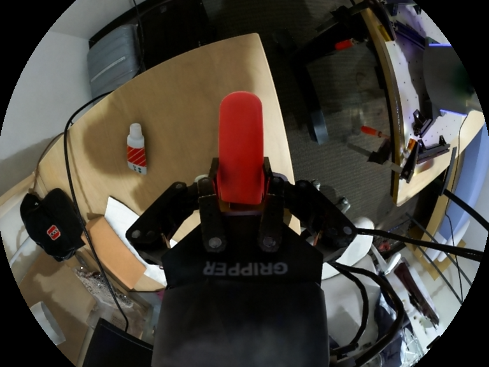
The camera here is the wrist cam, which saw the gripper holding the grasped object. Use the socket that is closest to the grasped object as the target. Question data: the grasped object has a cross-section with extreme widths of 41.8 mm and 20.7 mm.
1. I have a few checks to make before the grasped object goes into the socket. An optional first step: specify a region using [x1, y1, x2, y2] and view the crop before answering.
[130, 70, 320, 260]
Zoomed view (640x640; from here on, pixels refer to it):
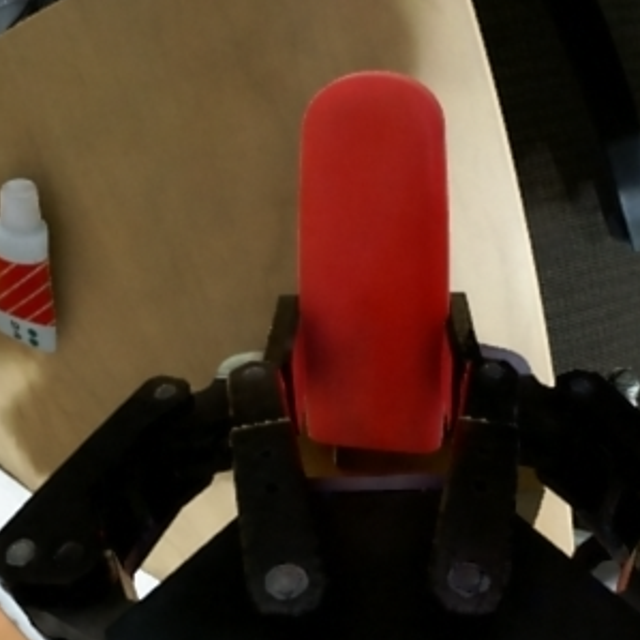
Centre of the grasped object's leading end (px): (376, 426)
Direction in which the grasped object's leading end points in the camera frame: [0.00, 0.80, 0.60]
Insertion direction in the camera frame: [0.00, 0.76, 0.65]
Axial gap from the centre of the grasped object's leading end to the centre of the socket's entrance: 5.0 mm
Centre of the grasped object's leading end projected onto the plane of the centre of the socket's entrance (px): (376, 437)
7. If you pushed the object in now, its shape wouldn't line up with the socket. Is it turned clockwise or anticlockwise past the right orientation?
It's turned clockwise past it.
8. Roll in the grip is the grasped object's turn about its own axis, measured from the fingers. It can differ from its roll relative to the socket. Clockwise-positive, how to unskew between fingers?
-9.2°
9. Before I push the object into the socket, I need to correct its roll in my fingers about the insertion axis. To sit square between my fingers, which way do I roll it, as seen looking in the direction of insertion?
Counterclockwise
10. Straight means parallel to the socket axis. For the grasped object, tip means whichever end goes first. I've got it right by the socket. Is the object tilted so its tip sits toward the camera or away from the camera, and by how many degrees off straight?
Tip toward the camera, 3.5°
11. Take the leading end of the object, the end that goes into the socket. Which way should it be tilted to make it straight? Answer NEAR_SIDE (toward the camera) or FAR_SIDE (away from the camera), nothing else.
FAR_SIDE
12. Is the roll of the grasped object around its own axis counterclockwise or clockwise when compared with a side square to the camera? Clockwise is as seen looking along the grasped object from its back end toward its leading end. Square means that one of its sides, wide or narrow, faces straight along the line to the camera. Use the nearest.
Clockwise
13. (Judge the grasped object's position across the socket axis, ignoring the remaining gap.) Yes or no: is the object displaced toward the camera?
No
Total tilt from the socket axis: 3.5 degrees
